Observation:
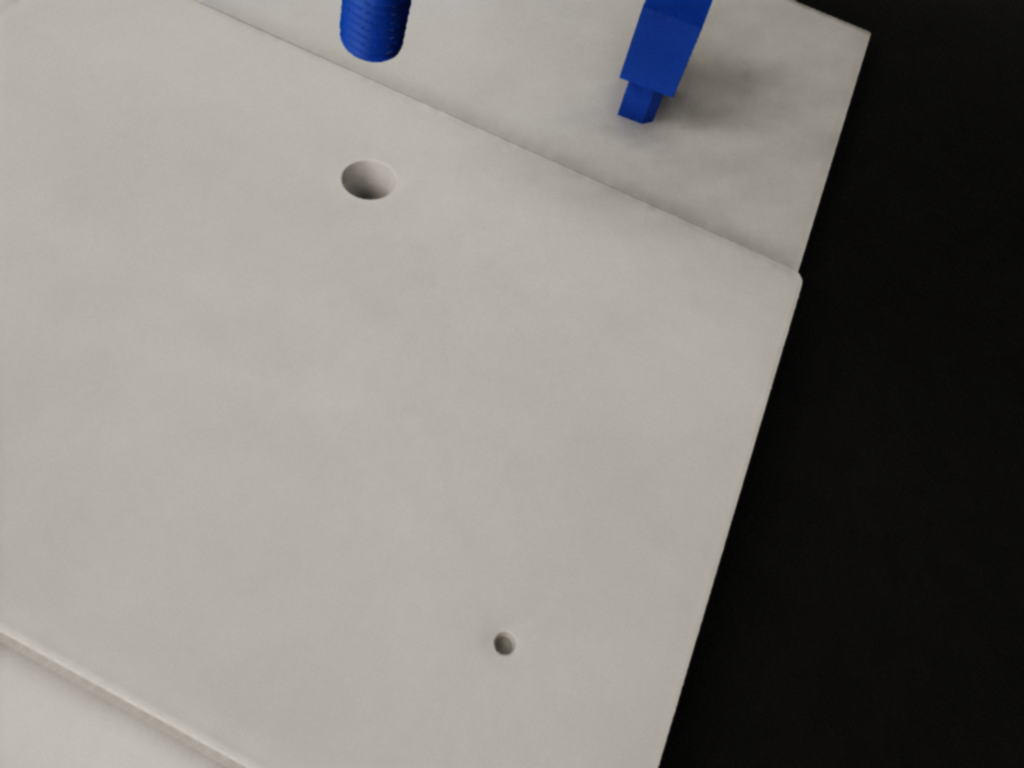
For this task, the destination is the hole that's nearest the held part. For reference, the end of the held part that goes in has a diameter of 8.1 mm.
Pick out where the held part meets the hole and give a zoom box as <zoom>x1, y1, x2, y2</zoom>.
<zoom>220, 0, 580, 360</zoom>
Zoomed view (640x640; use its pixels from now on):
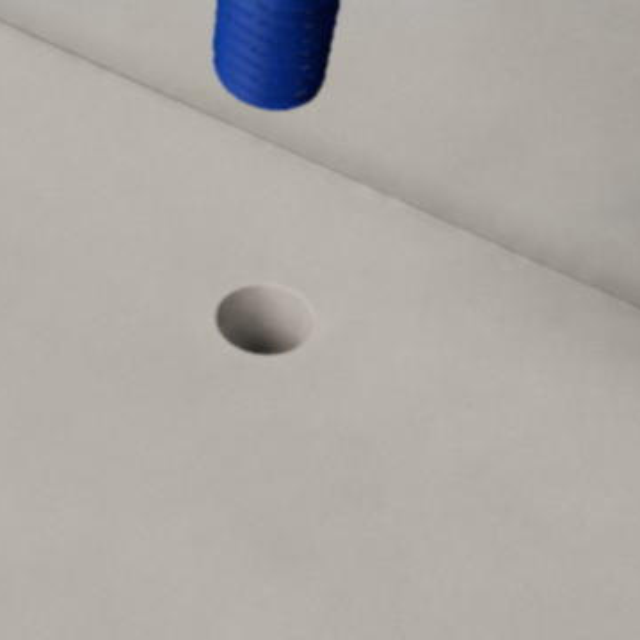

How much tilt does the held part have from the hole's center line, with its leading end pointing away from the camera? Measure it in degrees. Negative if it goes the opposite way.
12

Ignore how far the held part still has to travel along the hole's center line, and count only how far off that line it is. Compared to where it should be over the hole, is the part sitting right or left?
right

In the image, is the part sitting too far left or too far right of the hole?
Right

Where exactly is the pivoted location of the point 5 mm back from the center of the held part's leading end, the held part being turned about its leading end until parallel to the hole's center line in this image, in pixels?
(268, 0)

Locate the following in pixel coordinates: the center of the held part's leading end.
(268, 65)

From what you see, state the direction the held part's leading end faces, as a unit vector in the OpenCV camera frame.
[-0.29, 0.30, 0.91]

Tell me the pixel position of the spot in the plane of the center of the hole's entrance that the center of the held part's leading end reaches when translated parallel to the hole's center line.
(273, 364)

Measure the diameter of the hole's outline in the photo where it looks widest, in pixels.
95

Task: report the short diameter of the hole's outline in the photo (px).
68

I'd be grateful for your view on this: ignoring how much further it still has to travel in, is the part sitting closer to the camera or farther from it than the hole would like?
closer

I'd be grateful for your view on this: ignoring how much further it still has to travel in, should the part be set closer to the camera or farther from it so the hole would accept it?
farther

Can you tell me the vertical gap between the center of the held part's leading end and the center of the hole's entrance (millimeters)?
30.7

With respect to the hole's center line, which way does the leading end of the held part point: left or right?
Left

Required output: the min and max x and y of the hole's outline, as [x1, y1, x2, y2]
[217, 284, 312, 352]

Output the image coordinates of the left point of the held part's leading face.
(211, 56)

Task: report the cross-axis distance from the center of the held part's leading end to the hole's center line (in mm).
5.9
